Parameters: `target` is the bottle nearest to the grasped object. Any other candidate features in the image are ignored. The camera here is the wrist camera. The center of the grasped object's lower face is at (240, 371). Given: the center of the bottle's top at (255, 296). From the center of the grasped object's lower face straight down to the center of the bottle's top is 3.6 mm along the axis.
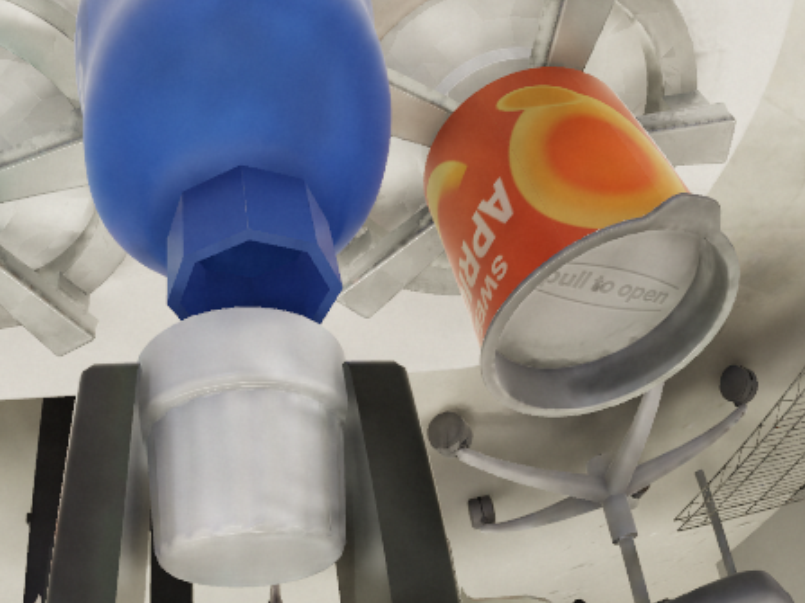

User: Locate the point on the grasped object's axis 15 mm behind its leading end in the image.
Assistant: (246, 487)
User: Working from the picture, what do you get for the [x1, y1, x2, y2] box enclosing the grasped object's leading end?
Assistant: [135, 303, 345, 423]
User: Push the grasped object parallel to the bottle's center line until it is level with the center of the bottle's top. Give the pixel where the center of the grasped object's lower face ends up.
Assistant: (238, 347)
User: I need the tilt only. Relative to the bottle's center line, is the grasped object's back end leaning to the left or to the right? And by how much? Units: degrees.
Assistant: 1° left
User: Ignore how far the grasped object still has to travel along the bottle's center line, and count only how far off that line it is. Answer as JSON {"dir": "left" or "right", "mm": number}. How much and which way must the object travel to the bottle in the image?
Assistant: {"dir": "right", "mm": 2.5}
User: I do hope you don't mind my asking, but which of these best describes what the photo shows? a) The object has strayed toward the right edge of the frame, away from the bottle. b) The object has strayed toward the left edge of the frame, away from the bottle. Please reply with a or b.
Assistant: b
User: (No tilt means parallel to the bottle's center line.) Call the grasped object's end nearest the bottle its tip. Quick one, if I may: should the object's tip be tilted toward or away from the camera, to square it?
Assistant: Away
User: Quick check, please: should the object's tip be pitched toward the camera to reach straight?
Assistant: No
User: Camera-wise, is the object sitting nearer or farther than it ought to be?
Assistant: farther
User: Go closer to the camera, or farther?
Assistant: Closer.
